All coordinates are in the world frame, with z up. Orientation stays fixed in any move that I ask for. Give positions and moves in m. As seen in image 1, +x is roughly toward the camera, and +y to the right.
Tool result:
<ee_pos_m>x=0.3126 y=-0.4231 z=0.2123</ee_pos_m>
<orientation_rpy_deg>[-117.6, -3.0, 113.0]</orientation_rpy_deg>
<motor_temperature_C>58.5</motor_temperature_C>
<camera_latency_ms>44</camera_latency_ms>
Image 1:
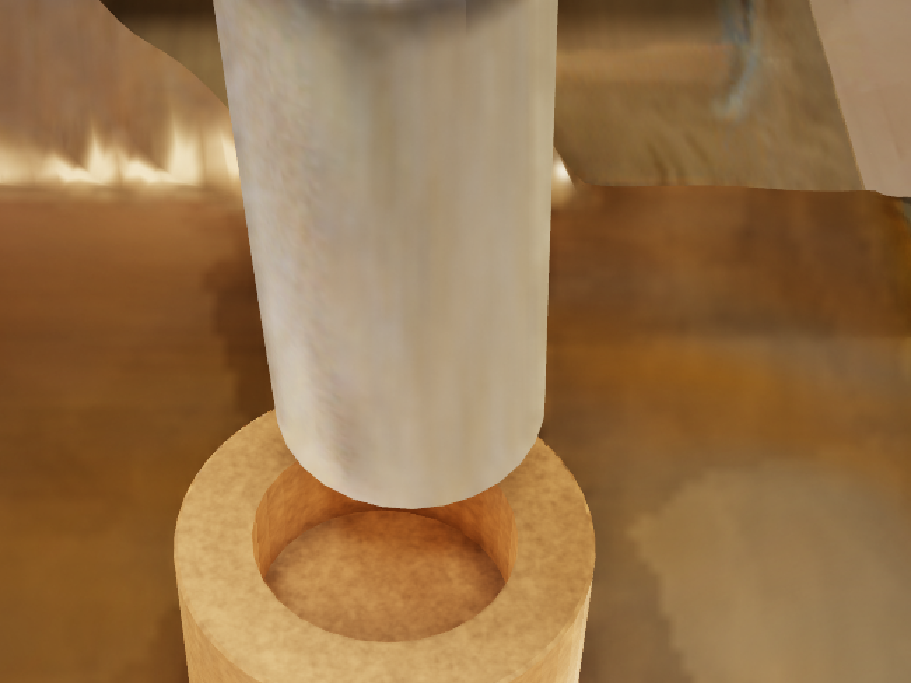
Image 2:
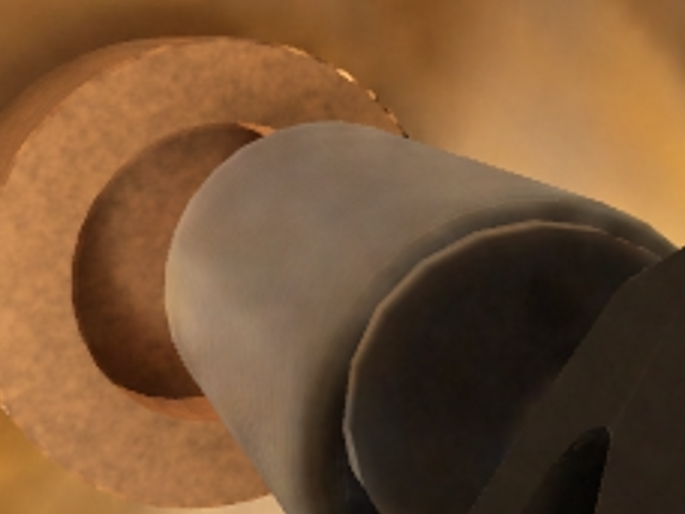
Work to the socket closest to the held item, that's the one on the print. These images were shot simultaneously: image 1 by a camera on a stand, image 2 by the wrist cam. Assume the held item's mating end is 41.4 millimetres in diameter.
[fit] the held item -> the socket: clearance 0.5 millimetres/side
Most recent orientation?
[-117.6, -3.0, 113.0]
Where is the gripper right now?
x=0.3126 y=-0.4231 z=0.2123
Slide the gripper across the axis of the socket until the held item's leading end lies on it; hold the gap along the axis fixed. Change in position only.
x=0.0066 y=-0.0026 z=0.0000
